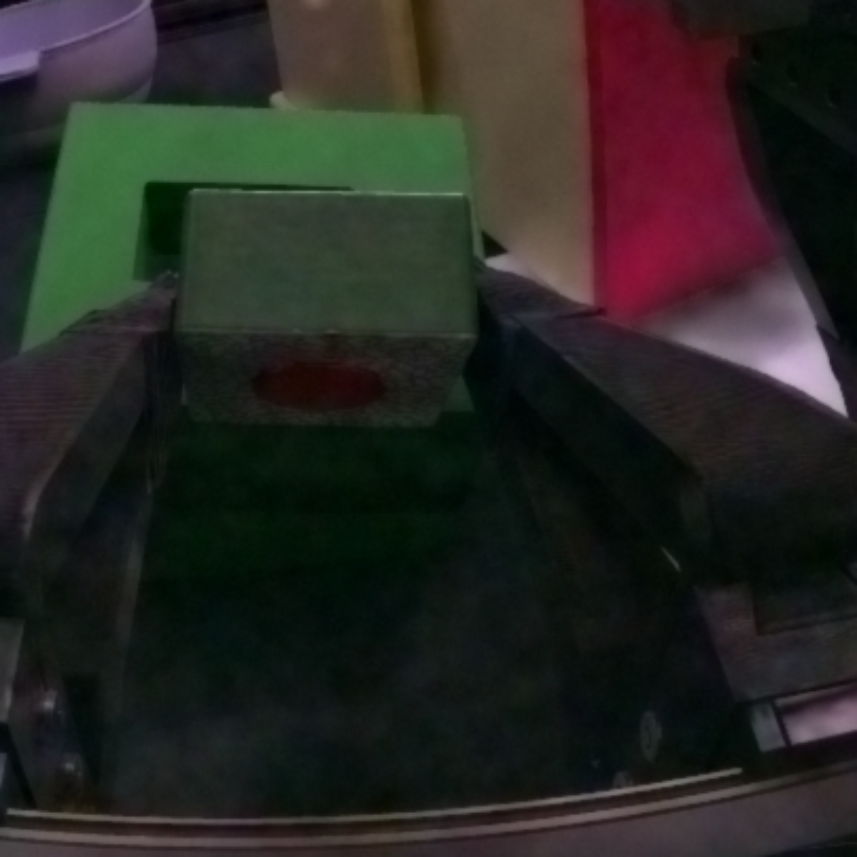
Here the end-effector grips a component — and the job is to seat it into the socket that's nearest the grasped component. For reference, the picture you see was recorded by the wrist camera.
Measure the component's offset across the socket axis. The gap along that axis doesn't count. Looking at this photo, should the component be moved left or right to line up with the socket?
It should be moved left.
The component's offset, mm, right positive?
12.0 mm
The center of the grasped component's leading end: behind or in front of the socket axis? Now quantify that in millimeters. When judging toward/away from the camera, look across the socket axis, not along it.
26.9 mm in front
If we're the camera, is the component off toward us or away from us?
toward us
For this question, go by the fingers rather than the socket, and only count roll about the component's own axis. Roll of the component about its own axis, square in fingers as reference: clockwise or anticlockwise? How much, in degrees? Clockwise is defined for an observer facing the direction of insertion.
2° clockwise
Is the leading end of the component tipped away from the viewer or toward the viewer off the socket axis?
away
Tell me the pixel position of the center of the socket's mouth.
x=248, y=233
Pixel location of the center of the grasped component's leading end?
x=313, y=361
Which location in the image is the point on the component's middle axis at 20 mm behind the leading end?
x=318, y=312
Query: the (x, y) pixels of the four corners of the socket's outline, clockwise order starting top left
x=144, y=179, x=357, y=187, x=361, y=290, x=131, y=282
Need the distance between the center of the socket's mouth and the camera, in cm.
17.6 cm
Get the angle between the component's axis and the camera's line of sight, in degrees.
20
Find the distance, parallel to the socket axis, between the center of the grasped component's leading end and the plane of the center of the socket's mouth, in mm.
3.0 mm
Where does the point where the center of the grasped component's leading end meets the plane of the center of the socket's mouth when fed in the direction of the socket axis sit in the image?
x=312, y=371
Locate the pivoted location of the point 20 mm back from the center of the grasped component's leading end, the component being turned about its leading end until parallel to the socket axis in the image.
x=322, y=288
